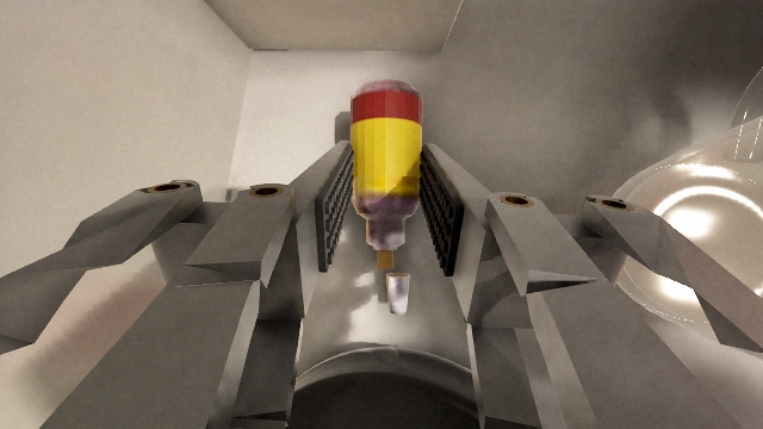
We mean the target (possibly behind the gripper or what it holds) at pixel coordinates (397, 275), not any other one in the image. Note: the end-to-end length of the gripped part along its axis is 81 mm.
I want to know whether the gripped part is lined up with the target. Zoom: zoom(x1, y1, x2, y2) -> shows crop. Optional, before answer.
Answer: zoom(320, 180, 440, 300)
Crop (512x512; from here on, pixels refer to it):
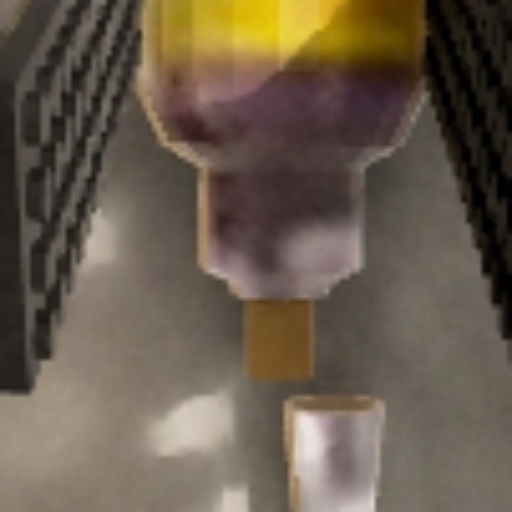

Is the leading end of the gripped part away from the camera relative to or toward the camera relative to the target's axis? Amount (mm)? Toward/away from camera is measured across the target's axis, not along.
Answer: Hard to tell from this view: somewhere between 1.0 mm toward and 10.0 mm away. I'd look again from closer, or from another side.

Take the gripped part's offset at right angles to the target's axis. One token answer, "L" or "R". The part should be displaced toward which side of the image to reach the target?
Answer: R

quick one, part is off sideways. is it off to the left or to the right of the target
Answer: to the left
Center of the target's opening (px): [333, 404]
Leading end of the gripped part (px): [280, 374]
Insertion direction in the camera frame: [0.00, 1.00, -0.01]
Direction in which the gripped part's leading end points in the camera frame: [-0.01, 1.00, 0.01]
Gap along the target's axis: 2.7 mm
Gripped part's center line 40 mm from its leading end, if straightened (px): [280, 5]
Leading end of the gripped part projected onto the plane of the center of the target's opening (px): [280, 398]
